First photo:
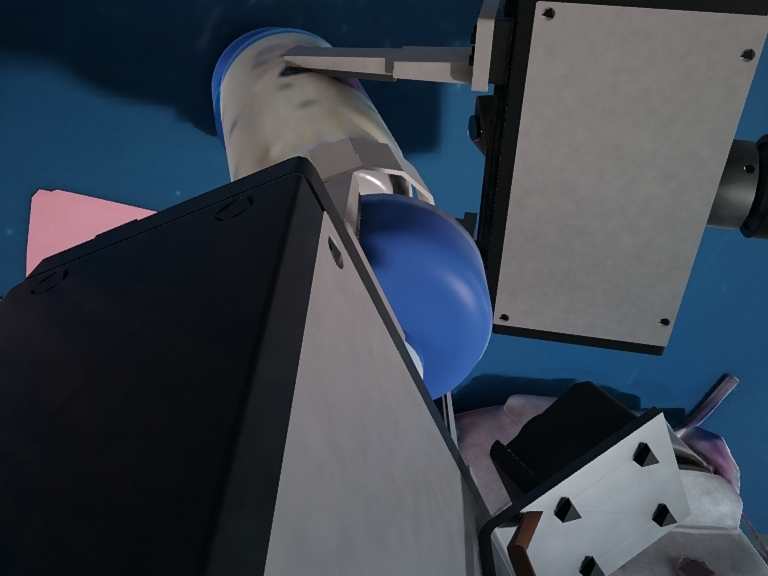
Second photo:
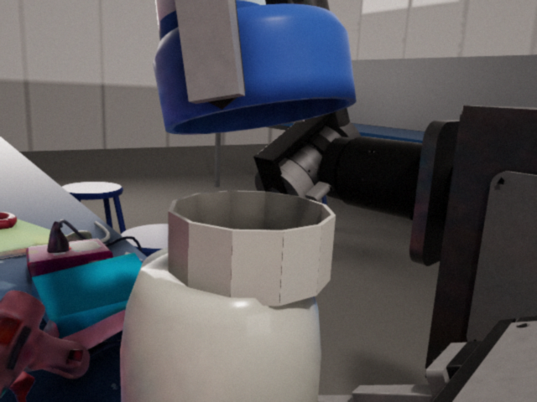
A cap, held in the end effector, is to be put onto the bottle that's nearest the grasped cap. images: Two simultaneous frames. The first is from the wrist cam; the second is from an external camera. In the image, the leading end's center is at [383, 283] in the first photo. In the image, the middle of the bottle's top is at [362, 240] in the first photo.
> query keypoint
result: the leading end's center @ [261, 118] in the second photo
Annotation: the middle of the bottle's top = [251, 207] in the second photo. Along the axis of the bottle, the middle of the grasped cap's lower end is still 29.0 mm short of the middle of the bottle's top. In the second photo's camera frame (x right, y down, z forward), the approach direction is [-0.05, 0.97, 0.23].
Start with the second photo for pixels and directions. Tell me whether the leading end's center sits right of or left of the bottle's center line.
right
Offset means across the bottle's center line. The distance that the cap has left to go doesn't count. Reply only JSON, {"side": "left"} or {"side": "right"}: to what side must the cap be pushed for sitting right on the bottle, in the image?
{"side": "left"}
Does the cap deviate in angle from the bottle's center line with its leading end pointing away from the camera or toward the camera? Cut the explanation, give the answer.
toward
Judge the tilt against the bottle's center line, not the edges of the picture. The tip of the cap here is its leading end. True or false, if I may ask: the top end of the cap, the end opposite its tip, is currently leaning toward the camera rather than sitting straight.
False
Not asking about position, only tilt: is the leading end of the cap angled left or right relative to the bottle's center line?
right
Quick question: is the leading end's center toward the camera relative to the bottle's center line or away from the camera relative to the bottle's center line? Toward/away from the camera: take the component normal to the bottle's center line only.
away
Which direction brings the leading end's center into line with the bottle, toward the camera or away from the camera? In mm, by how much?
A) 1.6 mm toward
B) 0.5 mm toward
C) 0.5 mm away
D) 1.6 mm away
A
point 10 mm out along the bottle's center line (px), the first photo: [369, 256]
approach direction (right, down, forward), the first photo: [-0.23, -0.57, 0.79]
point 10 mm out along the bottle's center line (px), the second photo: [253, 177]
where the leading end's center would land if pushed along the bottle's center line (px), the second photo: [257, 206]
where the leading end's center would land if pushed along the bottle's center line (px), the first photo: [363, 234]
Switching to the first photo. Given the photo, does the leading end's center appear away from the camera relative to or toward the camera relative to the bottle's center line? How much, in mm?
toward, 2.1 mm
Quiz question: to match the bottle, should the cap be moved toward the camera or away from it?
Away from it
